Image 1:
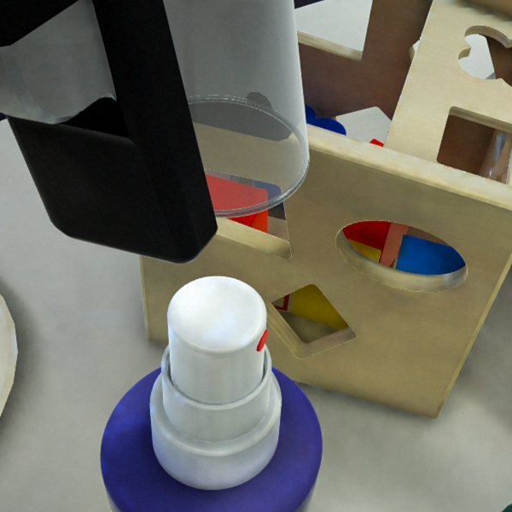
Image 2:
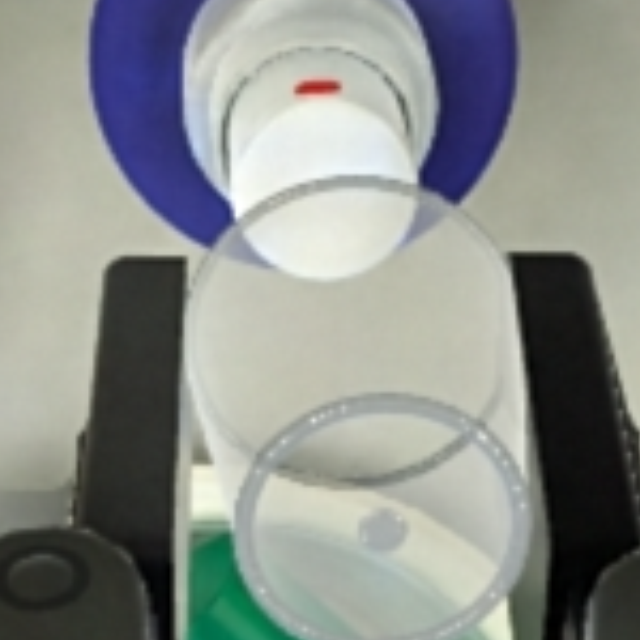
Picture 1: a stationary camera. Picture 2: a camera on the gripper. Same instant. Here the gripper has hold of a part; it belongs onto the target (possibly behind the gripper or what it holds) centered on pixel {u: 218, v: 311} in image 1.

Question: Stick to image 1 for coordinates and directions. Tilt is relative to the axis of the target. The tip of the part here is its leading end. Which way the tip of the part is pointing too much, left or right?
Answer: It points too much to the right.
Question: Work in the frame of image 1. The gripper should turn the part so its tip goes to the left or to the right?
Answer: So the tip goes to the left.
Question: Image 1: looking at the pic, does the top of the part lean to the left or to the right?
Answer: left
